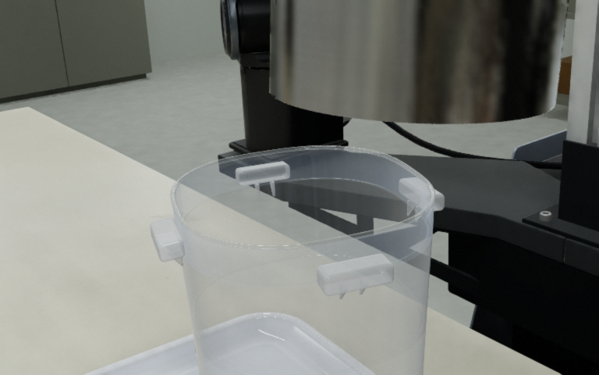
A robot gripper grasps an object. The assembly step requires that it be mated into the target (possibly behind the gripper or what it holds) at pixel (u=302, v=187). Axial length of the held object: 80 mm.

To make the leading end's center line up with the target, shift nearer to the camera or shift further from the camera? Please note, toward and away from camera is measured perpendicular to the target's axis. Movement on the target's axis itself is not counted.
Further
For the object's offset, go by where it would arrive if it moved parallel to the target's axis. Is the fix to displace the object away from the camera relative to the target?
Yes
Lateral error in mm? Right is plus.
29.0 mm
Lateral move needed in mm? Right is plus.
-29.0 mm
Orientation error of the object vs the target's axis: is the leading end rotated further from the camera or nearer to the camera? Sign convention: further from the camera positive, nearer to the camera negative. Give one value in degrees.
-3
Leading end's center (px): (408, 92)
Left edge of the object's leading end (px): (269, 87)
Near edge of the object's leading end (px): (423, 123)
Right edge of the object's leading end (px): (550, 96)
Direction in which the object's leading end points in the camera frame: [-0.02, 0.95, 0.31]
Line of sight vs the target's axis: 69°
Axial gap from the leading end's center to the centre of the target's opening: 33.7 mm
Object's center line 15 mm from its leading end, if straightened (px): (409, 30)
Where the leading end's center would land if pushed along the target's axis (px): (406, 216)
